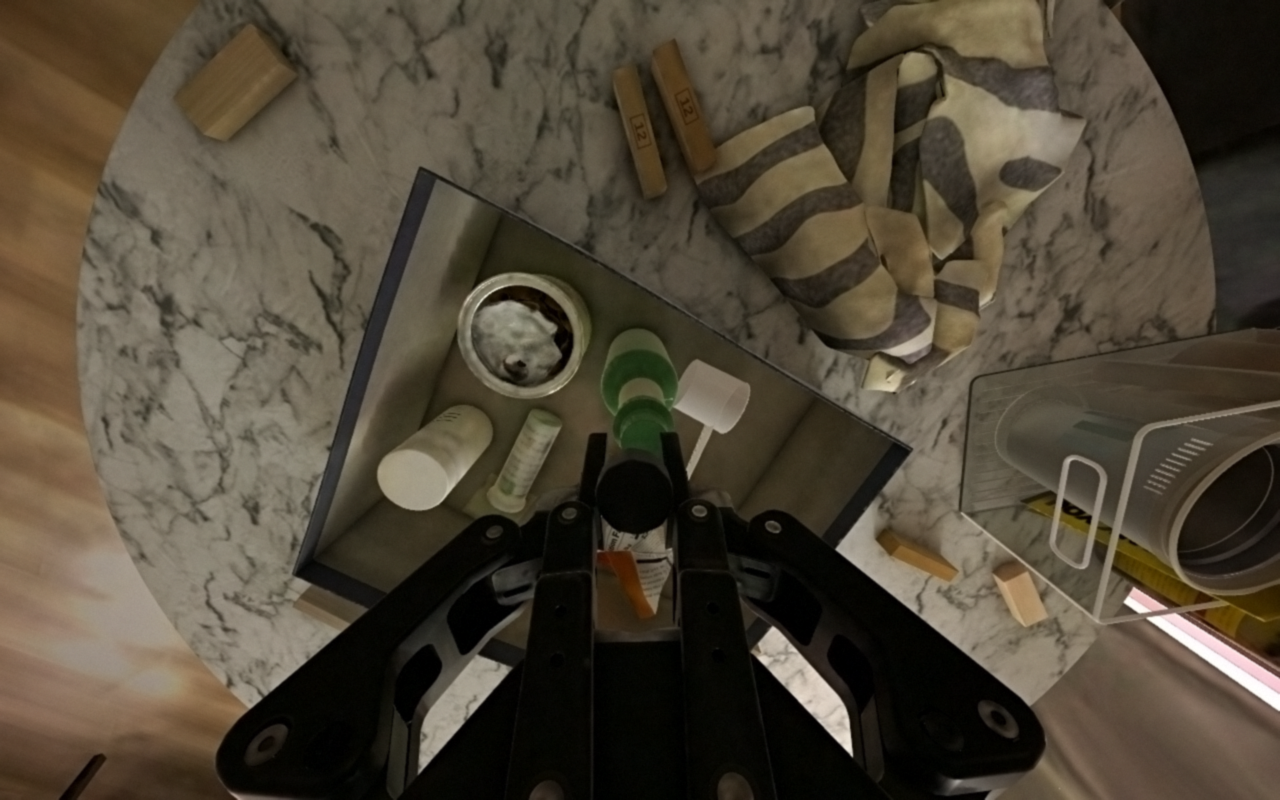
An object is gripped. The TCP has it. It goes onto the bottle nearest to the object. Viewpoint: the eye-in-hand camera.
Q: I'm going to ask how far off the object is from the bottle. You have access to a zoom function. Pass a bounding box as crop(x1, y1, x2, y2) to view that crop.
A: crop(560, 340, 740, 520)
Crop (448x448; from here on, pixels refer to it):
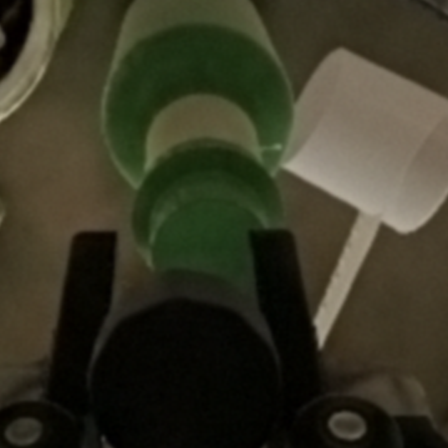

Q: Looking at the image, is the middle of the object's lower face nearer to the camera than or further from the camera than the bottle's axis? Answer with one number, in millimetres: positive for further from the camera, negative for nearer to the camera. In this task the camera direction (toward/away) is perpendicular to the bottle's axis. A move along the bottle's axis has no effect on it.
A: -3

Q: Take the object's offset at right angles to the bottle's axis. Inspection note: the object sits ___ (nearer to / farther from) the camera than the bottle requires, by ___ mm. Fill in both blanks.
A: Nearer to, 3 mm

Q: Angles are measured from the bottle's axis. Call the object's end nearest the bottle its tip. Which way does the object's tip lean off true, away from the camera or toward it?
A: Away

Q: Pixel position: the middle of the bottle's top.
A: (211, 255)

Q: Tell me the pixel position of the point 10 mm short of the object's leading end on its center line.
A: (184, 380)

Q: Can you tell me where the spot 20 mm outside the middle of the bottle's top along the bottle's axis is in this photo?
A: (215, 311)

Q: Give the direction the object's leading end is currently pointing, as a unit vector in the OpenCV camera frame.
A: [-0.01, -0.13, 0.99]

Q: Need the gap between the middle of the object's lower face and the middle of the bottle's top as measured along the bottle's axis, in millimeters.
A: 37 mm

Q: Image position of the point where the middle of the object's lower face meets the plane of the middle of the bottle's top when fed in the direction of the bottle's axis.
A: (182, 238)
